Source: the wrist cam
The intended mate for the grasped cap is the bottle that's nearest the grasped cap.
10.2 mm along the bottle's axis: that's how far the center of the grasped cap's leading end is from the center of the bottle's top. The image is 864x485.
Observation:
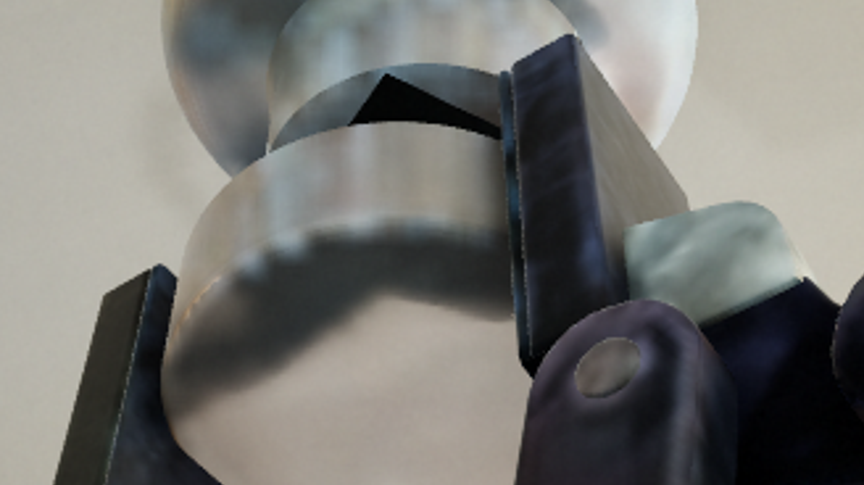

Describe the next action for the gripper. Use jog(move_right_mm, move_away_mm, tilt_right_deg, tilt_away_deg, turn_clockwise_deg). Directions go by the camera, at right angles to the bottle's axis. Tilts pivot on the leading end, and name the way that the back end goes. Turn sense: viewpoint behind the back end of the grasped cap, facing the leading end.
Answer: jog(2.4, -3.7, -1, 4, 0)

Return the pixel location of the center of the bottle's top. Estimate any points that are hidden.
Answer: x=428, y=198

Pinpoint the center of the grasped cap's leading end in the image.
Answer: x=400, y=303

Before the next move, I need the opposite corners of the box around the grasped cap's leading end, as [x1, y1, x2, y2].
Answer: [179, 122, 617, 454]

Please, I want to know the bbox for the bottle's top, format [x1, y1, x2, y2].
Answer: [262, 62, 594, 313]

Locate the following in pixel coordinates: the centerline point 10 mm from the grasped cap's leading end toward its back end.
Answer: x=400, y=381

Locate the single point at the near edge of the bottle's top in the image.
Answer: x=433, y=61

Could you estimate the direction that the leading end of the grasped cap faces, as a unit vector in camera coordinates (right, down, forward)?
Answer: [-0.05, -0.63, 0.77]

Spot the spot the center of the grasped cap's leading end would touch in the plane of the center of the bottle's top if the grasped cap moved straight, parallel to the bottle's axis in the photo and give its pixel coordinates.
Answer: x=403, y=226
